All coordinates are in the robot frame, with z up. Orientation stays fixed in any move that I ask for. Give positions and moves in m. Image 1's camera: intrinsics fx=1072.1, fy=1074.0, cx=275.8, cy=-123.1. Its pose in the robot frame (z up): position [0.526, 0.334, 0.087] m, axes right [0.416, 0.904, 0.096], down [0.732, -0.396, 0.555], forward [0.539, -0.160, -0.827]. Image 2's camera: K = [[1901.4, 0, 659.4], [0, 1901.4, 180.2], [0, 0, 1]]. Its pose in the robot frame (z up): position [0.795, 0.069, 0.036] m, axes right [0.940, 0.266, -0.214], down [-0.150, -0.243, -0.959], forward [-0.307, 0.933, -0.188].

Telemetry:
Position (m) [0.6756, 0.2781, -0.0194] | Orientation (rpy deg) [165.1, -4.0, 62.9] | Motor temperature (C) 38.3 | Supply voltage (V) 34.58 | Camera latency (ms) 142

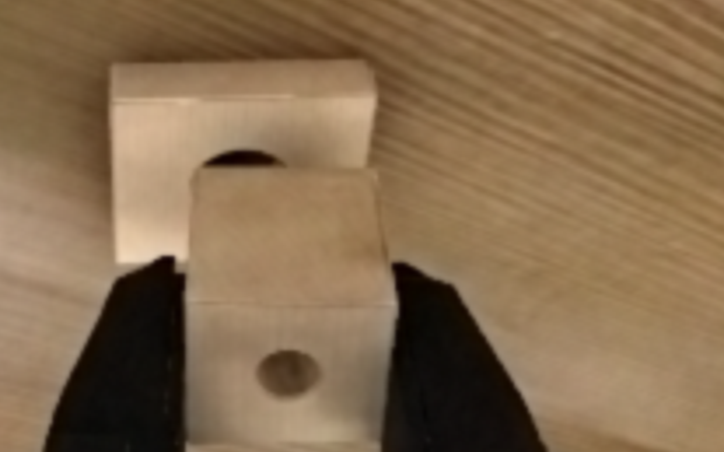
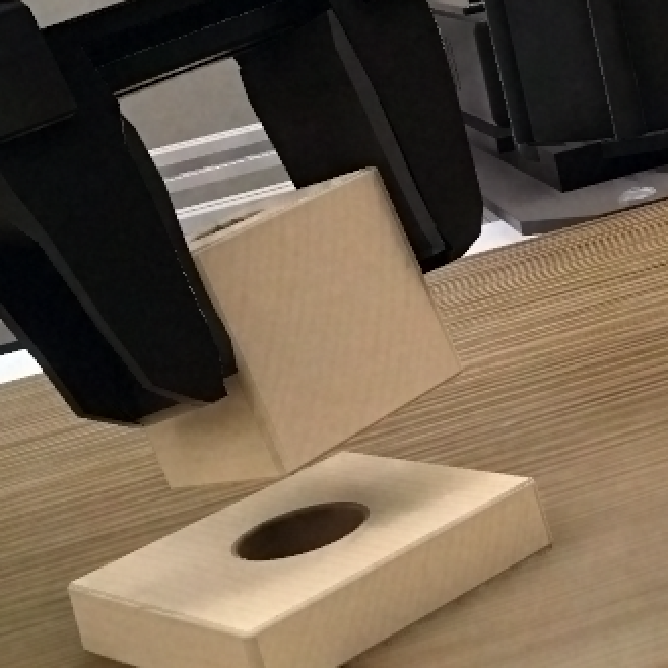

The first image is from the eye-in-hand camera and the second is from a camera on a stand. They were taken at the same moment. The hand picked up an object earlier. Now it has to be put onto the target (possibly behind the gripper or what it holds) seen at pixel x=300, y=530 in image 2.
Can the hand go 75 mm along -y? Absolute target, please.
[0.6756, 0.2031, -0.0194]
